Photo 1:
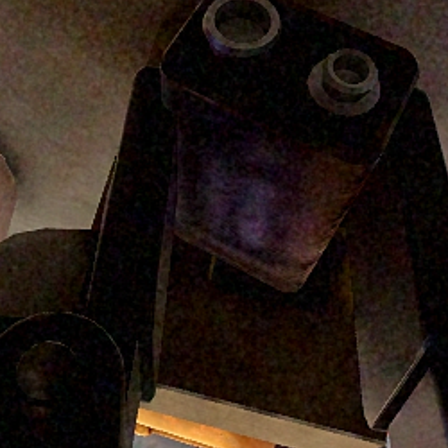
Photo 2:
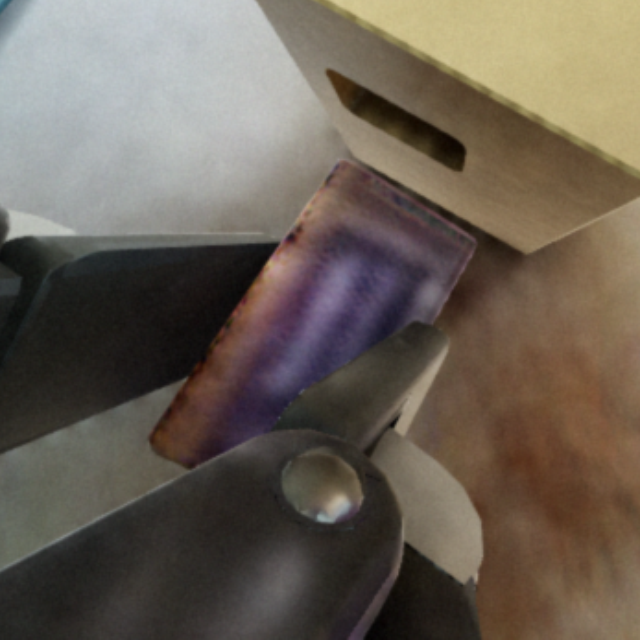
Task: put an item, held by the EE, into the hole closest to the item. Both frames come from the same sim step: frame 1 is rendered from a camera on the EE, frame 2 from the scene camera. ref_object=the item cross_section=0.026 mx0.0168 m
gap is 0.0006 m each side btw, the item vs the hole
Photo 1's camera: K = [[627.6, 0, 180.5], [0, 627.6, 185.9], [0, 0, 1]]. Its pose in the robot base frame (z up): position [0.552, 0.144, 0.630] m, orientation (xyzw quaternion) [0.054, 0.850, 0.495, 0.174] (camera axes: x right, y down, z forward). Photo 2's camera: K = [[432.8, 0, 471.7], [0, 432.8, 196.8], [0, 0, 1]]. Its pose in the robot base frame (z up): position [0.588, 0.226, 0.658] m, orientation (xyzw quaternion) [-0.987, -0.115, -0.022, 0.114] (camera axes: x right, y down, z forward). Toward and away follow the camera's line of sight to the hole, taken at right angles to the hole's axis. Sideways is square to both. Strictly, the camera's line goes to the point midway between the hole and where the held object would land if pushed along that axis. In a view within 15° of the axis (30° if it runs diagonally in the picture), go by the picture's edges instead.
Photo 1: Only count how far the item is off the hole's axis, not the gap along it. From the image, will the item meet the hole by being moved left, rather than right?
No
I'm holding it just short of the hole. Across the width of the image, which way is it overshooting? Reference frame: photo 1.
To the left.
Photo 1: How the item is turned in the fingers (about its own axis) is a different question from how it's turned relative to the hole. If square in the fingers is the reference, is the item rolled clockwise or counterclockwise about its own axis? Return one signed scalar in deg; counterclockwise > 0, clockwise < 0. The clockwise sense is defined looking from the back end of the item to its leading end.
-24
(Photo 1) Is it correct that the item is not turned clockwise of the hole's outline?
No
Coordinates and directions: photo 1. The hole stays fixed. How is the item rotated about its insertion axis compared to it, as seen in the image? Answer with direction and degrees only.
clockwise 15 degrees
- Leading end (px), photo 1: (247, 223)
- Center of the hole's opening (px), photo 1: (286, 258)
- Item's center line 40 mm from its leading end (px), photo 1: (284, 87)
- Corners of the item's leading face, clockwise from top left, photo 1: (204, 154), (335, 218), (295, 300), (158, 228)
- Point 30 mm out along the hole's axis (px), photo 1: (319, 185)
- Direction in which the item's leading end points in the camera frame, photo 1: [-0.01, 0.45, 0.89]
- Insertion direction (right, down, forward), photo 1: [-0.01, 0.46, 0.89]
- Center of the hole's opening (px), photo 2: (398, 125)
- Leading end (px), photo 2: (406, 203)
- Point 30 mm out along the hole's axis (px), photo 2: (302, 272)
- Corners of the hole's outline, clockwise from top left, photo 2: (320, 62), (467, 144), (462, 175), (344, 109)
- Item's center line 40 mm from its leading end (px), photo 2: (266, 426)
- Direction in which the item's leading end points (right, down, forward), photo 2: [0.49, -0.84, 0.24]
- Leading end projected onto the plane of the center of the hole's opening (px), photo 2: (440, 148)
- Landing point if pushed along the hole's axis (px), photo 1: (240, 248)
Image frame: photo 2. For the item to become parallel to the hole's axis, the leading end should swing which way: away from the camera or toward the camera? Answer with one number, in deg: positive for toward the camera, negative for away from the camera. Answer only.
1
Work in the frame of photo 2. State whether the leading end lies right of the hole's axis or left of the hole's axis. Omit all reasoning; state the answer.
Right
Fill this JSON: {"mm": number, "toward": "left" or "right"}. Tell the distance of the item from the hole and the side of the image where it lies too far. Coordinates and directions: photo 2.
{"mm": 8.5, "toward": "right"}
